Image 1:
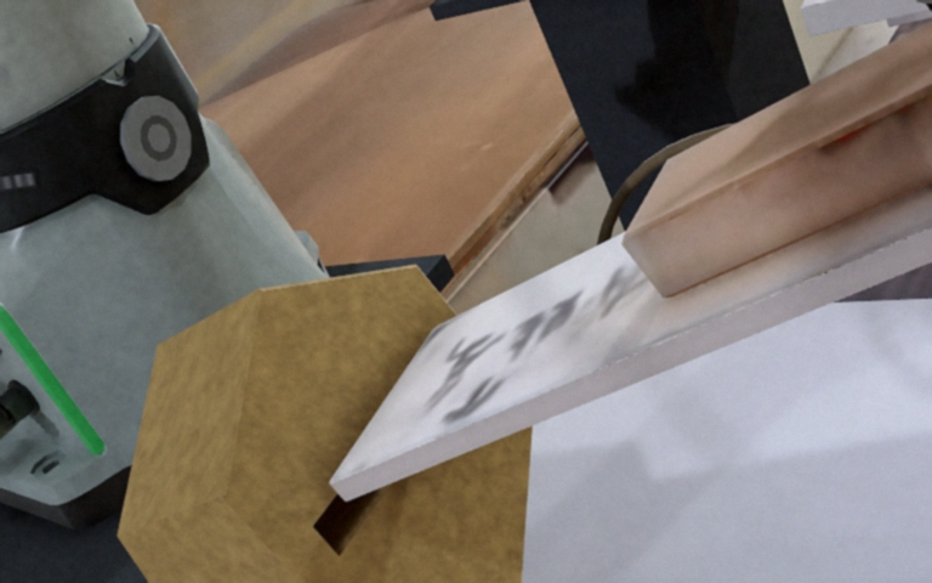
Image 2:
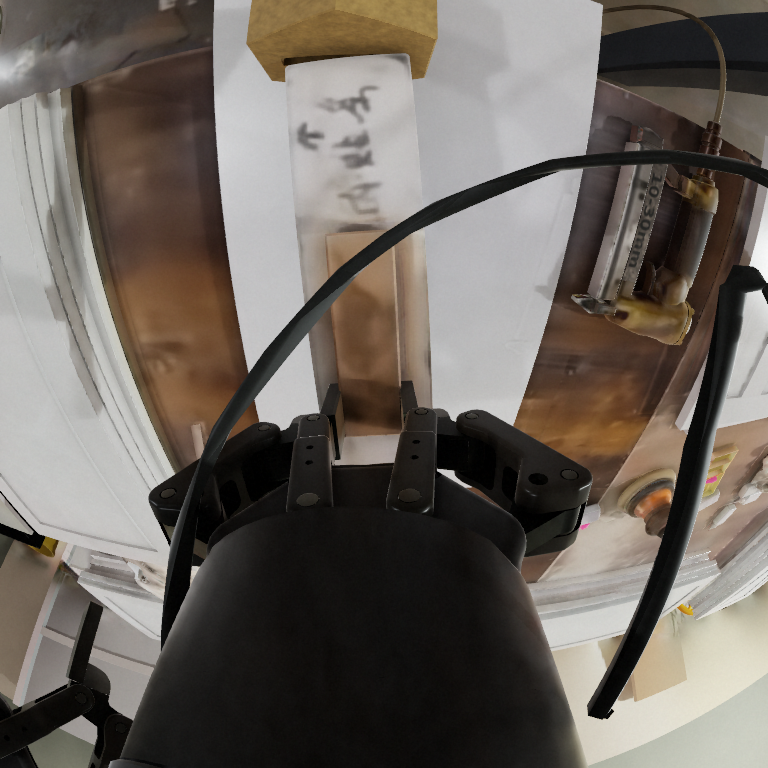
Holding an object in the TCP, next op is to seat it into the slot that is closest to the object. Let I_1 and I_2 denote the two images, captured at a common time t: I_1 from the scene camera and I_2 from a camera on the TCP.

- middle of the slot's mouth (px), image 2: (343, 58)
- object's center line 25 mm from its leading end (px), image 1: (464, 376)
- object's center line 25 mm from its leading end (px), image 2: (349, 103)
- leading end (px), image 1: (390, 410)
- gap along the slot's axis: 4.7 mm
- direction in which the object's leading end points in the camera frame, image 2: [-0.06, -0.93, -0.36]
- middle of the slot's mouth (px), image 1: (395, 447)
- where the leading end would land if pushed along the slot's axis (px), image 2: (347, 51)

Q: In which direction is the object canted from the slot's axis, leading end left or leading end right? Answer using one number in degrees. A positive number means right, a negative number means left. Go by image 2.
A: -5

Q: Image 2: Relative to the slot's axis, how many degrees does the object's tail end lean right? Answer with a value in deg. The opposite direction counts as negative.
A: 5

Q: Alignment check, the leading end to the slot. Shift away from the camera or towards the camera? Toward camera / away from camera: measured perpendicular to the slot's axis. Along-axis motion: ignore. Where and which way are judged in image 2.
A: away

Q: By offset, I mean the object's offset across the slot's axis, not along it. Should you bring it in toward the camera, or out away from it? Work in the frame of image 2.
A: Out away from it
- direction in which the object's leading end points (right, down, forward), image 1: [-0.69, 0.35, 0.64]

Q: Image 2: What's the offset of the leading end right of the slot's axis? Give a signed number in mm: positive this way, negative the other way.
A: 1.5

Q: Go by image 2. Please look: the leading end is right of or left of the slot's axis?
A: right
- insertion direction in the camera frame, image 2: [0.02, -0.93, -0.36]
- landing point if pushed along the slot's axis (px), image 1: (377, 414)
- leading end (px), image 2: (347, 58)
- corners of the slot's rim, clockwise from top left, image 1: (445, 351), (468, 378), (339, 556), (312, 526)
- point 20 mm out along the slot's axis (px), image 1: (450, 427)
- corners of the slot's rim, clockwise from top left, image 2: (279, 58), (408, 55), (406, 62), (283, 65)
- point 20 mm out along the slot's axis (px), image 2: (342, 91)

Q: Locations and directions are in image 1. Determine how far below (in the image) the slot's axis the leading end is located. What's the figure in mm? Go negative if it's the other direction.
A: -8.6

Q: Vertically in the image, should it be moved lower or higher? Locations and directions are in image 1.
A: Lower
